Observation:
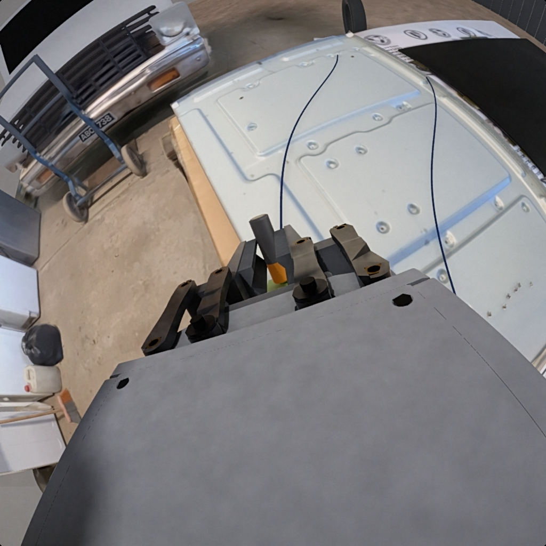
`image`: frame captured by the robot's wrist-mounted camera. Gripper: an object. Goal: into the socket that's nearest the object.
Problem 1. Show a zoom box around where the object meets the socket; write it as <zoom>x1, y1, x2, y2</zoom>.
<zoom>230, 210, 330, 310</zoom>
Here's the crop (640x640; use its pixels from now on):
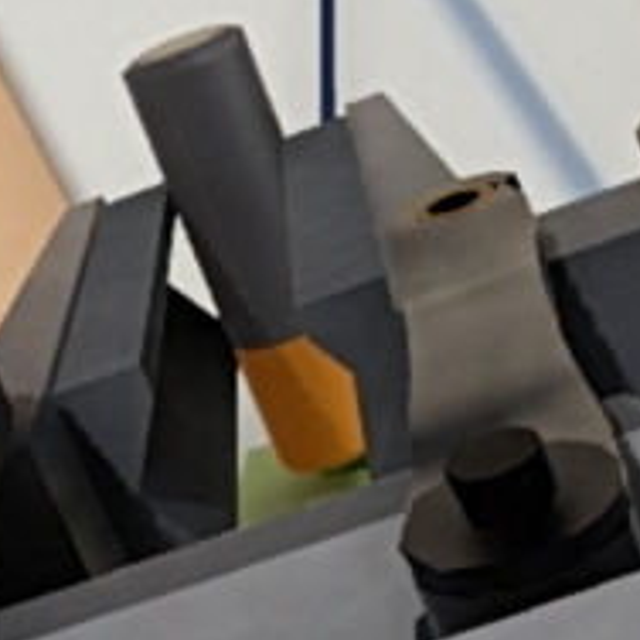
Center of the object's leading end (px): [340, 454]
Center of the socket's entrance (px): [379, 446]
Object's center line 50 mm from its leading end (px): [180, 46]
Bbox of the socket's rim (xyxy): [310, 417, 448, 475]
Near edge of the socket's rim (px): [386, 462]
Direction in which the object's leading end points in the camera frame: [0.35, 0.87, 0.36]
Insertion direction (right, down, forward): [0.33, 0.92, 0.19]
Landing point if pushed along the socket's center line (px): [343, 463]
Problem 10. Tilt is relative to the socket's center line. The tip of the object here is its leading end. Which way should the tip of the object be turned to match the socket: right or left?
Left
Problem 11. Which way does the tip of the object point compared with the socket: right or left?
Right
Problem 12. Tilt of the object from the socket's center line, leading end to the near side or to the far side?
Far side
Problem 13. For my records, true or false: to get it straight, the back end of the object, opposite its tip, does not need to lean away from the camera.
False
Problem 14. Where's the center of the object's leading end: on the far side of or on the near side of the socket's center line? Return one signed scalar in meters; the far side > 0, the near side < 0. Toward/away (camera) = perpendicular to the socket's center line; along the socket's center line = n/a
-0.0022
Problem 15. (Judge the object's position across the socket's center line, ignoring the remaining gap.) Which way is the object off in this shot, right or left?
It's off to the left.
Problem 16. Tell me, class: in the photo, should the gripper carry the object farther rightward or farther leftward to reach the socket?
It should carry it farther rightward.
